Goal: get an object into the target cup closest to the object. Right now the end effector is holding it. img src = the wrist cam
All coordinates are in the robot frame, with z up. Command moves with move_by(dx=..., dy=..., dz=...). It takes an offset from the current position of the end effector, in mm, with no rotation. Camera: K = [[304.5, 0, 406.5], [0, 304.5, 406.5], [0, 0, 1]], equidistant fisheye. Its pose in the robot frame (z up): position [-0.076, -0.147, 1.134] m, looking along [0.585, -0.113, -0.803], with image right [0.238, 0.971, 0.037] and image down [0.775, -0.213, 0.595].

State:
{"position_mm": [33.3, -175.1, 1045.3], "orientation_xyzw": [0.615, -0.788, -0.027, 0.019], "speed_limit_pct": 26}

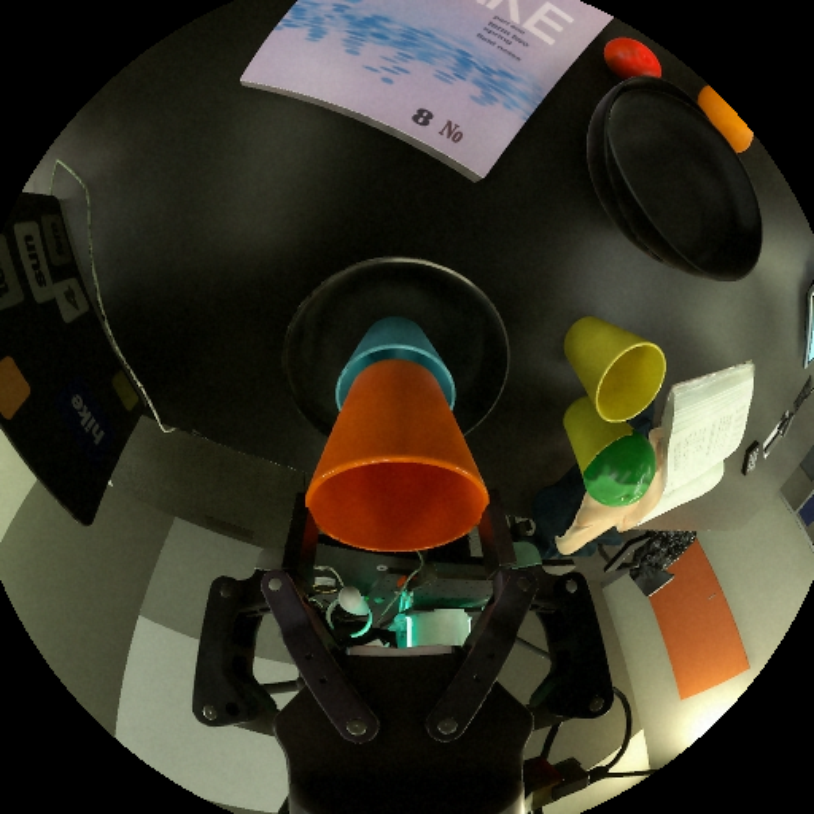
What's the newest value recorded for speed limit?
26%
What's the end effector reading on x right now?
33.3
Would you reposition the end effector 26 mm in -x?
move_by(dx=-26.0, dy=0.0, dz=0.0)
